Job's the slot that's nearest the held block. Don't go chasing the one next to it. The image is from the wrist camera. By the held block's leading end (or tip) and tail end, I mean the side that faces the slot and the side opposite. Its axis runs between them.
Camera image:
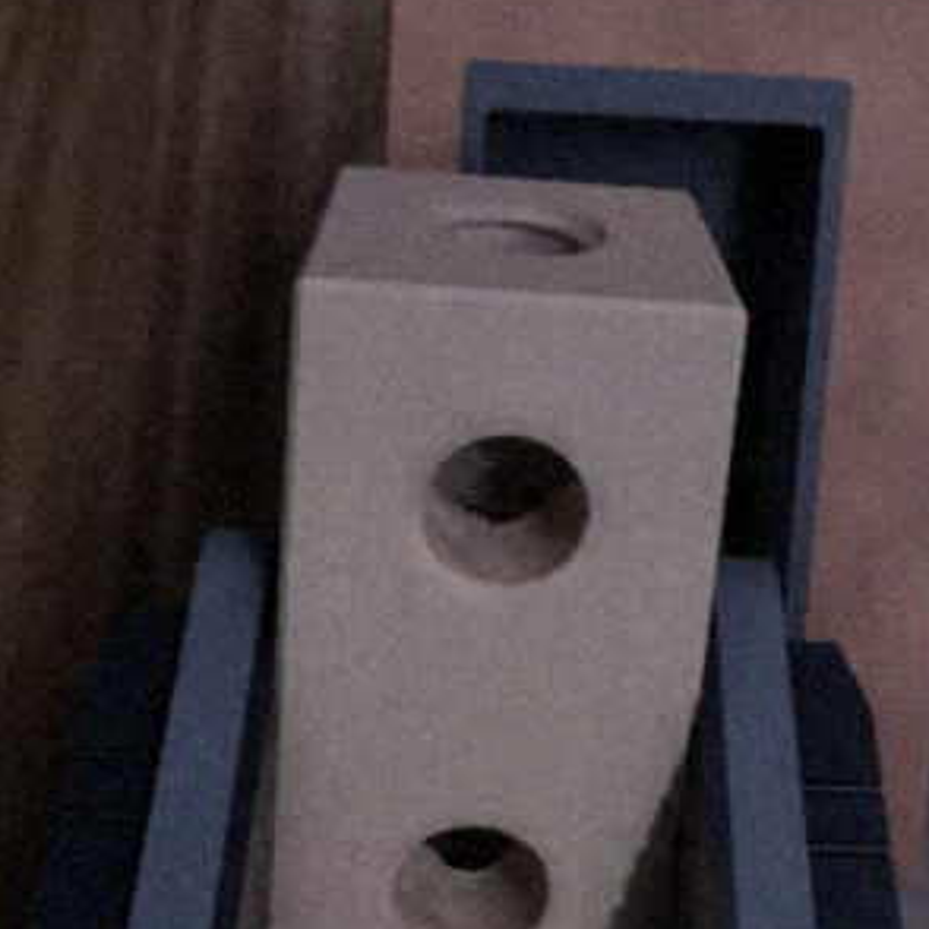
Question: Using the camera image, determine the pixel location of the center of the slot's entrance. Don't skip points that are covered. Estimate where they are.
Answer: x=634, y=451
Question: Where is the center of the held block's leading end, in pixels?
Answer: x=487, y=509
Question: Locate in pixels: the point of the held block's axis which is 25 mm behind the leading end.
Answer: x=487, y=672
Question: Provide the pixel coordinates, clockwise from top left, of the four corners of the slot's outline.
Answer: x=485, y=108, x=826, y=126, x=771, y=768, x=452, y=758
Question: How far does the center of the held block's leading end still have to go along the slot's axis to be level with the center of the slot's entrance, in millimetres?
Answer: 6.0 mm
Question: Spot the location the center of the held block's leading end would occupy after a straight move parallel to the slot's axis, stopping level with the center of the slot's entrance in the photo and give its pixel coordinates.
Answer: x=487, y=485
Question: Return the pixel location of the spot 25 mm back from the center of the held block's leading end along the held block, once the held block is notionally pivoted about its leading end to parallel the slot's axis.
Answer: x=487, y=641
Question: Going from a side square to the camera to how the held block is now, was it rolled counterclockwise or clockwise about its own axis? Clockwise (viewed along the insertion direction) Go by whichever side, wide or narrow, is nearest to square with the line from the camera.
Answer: Clockwise
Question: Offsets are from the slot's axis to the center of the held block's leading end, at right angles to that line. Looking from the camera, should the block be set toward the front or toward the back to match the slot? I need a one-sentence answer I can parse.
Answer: It should be set toward the front.
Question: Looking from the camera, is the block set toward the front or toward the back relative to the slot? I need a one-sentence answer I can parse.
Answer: It is set toward the back.
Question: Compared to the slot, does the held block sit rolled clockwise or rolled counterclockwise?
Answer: Clockwise
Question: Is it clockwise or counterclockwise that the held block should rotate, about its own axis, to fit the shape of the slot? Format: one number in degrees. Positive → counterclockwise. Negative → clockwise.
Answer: +2
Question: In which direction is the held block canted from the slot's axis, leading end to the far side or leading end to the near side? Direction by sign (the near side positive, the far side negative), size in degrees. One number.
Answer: +5
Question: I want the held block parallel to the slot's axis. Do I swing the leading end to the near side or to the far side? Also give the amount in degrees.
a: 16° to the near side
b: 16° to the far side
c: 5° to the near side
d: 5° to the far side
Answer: d
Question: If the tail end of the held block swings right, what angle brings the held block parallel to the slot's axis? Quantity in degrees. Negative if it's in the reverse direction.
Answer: +1
